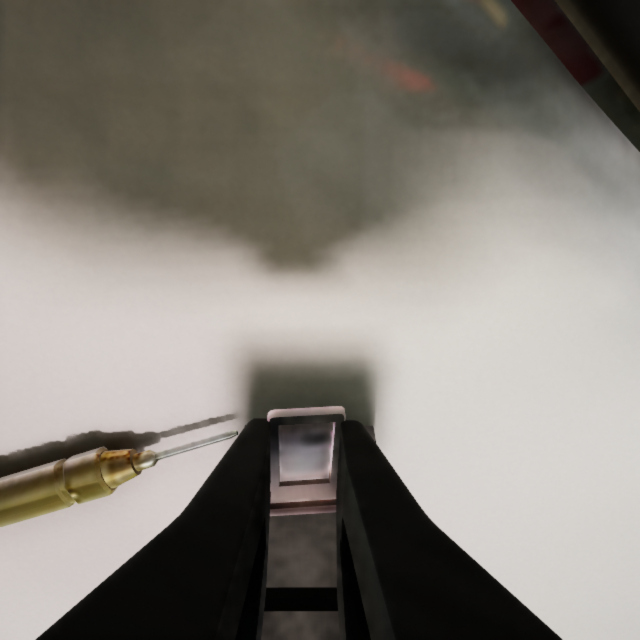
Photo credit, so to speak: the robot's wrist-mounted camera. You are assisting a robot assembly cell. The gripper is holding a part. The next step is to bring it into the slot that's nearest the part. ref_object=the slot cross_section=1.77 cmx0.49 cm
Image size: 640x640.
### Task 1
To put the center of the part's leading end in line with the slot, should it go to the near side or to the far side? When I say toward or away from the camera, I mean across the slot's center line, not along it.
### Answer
near side
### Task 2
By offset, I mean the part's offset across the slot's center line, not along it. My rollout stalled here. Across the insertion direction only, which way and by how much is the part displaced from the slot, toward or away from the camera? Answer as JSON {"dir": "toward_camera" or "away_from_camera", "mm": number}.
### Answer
{"dir": "away_from_camera", "mm": 2.7}
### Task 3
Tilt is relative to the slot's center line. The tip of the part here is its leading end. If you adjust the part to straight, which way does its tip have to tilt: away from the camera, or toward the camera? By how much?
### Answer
Toward the camera, 2 degrees
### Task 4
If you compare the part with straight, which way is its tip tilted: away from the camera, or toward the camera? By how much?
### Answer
Away from the camera, 2 degrees
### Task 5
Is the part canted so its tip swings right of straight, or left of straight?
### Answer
Right
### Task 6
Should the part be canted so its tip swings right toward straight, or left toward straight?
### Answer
Left
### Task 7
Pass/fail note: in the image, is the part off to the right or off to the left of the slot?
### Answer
Off to the left
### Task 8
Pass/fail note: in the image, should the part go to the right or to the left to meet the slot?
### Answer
To the right
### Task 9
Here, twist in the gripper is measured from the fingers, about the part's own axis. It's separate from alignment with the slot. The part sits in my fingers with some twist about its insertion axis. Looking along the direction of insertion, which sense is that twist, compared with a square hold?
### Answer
Counterclockwise
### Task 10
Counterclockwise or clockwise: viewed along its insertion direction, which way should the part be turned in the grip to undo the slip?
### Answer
It should be turned clockwise in the grip.
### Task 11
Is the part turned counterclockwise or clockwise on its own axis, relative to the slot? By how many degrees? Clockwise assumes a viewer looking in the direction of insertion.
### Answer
counterclockwise, 2°
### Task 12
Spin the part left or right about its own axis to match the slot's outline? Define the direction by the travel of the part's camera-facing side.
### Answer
left
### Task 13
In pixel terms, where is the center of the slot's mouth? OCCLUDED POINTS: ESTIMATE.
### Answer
(313, 599)
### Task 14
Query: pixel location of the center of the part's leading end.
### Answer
(303, 509)
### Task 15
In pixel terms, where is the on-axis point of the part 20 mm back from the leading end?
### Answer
(299, 416)
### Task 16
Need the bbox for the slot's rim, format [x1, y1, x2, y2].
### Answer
[262, 587, 365, 611]
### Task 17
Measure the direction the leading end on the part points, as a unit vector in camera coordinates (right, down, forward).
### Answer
[0.02, 0.83, 0.55]
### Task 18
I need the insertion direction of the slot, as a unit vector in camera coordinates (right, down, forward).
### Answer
[-0.04, 0.85, 0.53]
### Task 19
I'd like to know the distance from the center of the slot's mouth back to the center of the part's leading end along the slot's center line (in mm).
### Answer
19.0 mm
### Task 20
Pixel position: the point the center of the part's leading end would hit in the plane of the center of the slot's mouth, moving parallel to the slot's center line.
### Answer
(300, 585)
